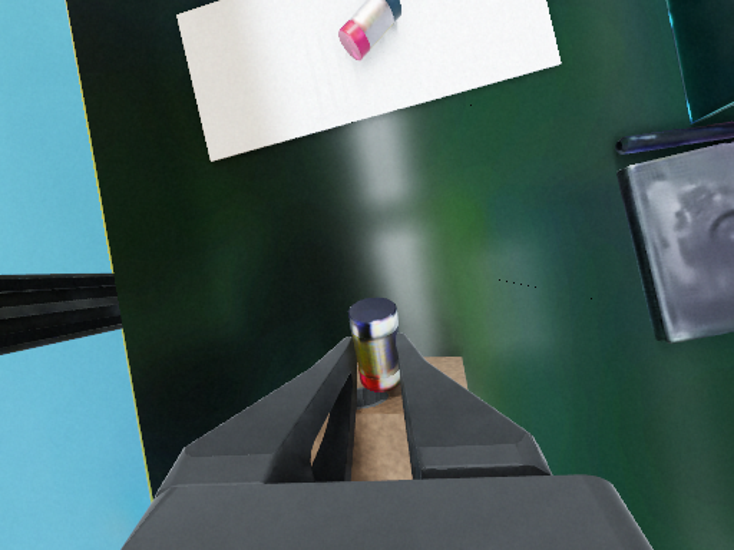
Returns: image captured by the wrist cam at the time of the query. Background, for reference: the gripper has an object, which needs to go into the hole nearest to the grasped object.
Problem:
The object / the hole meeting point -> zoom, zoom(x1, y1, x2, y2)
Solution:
zoom(260, 260, 450, 450)
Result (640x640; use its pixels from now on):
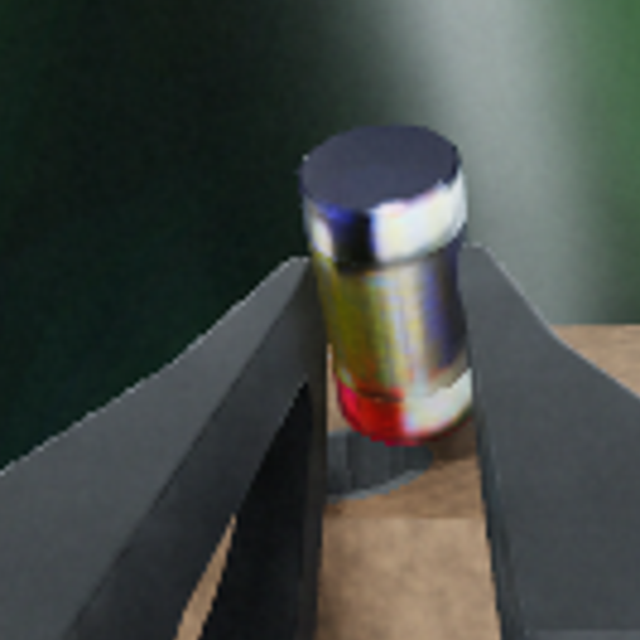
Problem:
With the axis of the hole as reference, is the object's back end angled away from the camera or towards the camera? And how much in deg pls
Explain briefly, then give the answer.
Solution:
If it were straight, the object would be seen about 72° from end-on
It's seen about 47° from end-on
Its back end leans 72 - 47 = 25° towards the camera, so its leading end points away from the camera
Final answer: towards, 25°
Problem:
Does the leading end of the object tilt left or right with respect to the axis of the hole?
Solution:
right
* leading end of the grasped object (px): [411, 391]
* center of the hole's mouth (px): [338, 462]
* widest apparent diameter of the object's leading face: 148 px
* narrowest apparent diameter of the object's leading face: 106 px
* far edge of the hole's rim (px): [338, 434]
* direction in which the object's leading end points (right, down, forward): [0.13, 0.90, 0.43]
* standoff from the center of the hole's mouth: 7.9 mm
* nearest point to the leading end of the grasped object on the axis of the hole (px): [333, 399]
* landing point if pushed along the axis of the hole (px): [416, 454]
